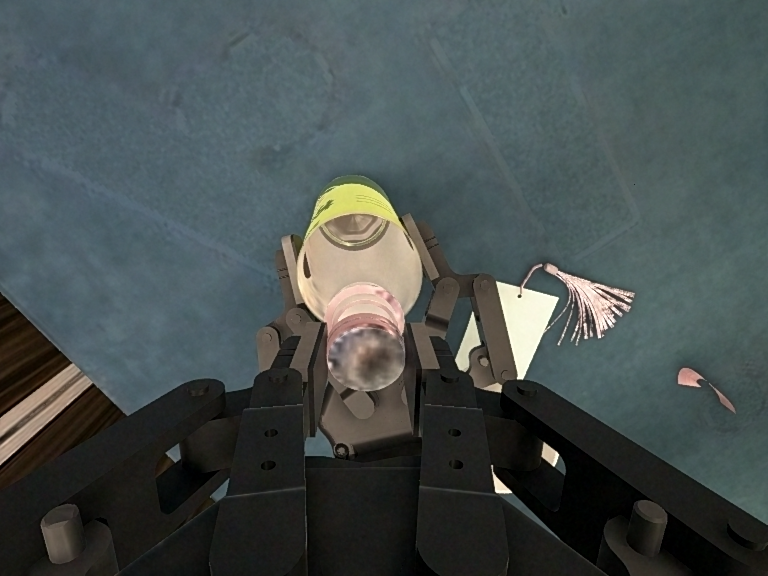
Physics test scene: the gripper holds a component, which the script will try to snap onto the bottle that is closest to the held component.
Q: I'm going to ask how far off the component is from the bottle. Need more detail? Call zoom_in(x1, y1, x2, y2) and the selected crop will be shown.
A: zoom_in(270, 260, 430, 420)
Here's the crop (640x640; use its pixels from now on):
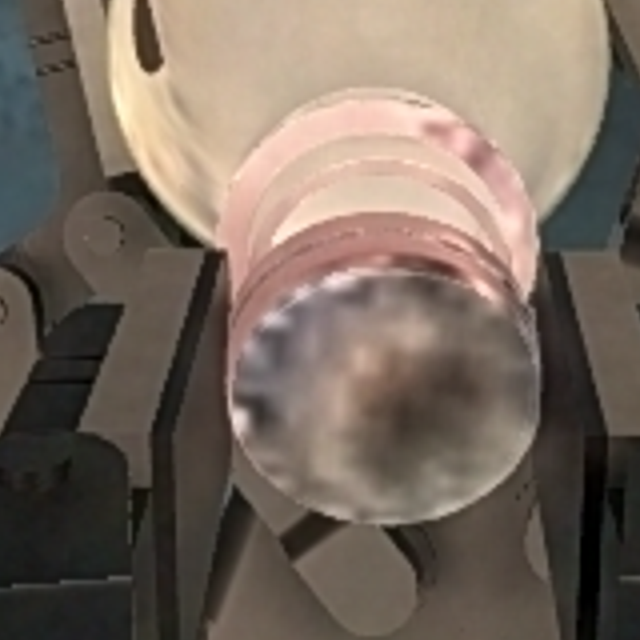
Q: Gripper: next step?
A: Tilt the component's rear end 5.1° closer to the camera, pivoting on its leading end. Shift the component 0.0039 m closer to the camera. Then push it straight on.
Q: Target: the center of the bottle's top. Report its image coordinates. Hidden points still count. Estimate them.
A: [380, 283]
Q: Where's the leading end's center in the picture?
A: [381, 348]
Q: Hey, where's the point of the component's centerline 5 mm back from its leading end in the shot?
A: [380, 378]
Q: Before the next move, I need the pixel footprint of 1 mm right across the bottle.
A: 10.8
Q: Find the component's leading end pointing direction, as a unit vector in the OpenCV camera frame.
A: [-0.03, -0.41, 0.91]
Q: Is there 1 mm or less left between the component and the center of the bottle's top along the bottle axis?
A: no
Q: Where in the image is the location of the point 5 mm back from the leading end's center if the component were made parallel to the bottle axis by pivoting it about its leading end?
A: [380, 374]
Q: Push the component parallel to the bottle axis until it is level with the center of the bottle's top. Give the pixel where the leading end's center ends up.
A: [382, 321]
